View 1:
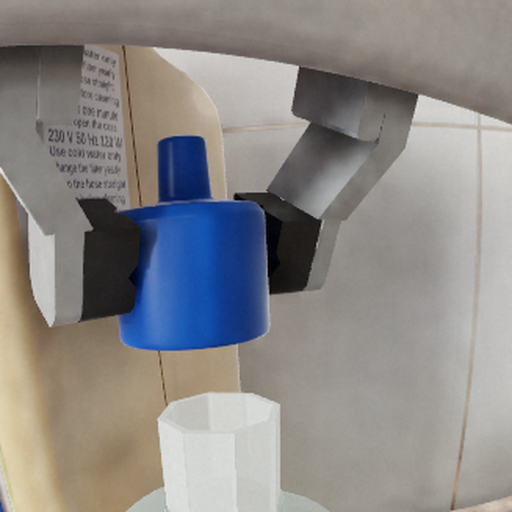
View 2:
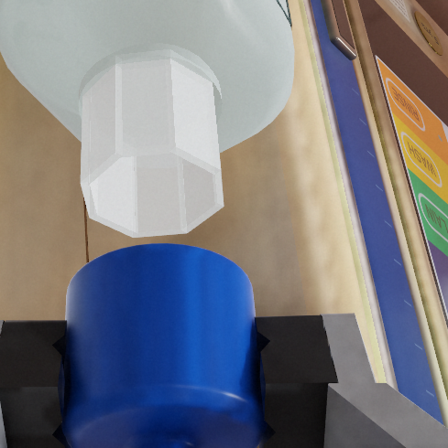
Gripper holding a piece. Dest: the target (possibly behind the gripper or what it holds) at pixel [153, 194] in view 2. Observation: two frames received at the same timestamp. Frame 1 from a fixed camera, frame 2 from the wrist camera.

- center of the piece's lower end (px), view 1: (195, 334)
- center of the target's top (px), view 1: (219, 411)
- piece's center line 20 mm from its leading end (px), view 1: (187, 231)
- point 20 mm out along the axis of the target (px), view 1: (214, 307)
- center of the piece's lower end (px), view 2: (158, 293)
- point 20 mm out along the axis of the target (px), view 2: (156, 300)
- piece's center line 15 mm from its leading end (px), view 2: (162, 380)
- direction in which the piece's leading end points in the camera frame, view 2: [0.02, -0.79, 0.62]
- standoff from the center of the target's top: 14 mm
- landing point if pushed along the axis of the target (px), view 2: (156, 223)
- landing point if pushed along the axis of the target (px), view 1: (199, 400)
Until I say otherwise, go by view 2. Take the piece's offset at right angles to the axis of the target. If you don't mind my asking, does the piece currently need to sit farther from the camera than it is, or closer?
closer
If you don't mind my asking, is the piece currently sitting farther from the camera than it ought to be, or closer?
farther
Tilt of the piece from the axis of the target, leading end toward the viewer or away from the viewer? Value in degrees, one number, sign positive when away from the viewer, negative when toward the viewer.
-1
